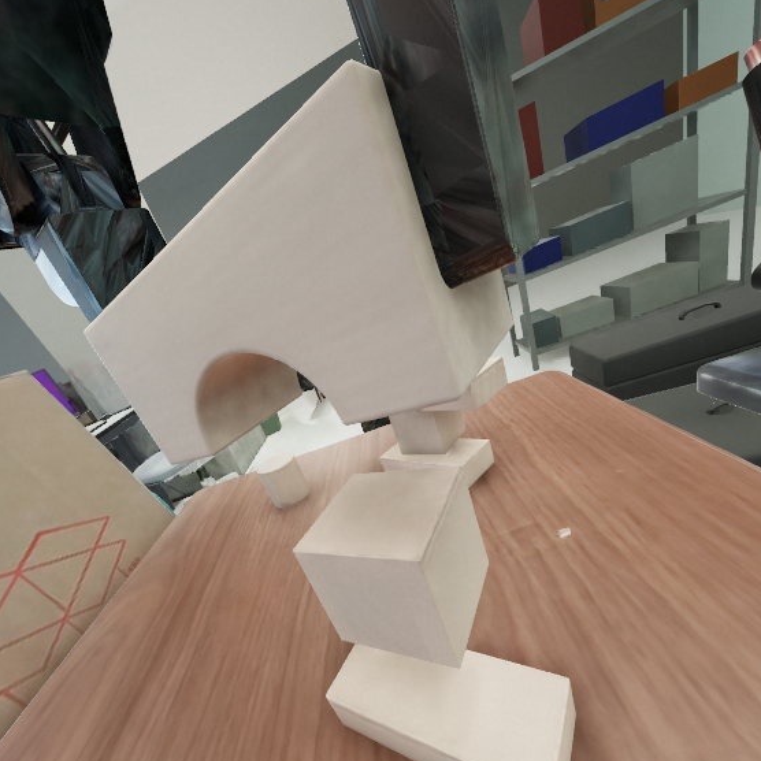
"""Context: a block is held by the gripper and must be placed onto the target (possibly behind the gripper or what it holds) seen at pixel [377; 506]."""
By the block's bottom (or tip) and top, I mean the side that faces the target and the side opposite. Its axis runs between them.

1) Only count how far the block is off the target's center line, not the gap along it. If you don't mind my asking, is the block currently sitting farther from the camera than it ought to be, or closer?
closer
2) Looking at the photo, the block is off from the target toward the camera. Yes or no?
Yes
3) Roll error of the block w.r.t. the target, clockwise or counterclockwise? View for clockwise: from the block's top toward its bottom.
clockwise
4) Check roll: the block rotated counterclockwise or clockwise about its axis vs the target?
clockwise
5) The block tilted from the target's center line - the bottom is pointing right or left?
right
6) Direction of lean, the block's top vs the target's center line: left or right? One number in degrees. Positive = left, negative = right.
+2
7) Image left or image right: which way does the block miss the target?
Image left
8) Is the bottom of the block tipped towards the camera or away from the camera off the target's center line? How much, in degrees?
3 degrees towards
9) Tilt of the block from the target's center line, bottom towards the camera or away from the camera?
towards
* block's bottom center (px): [316, 406]
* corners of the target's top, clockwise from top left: [351, 472], [463, 463], [420, 560], [289, 550]
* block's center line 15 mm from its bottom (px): [279, 324]
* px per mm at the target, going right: 4.7
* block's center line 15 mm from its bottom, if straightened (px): [281, 323]
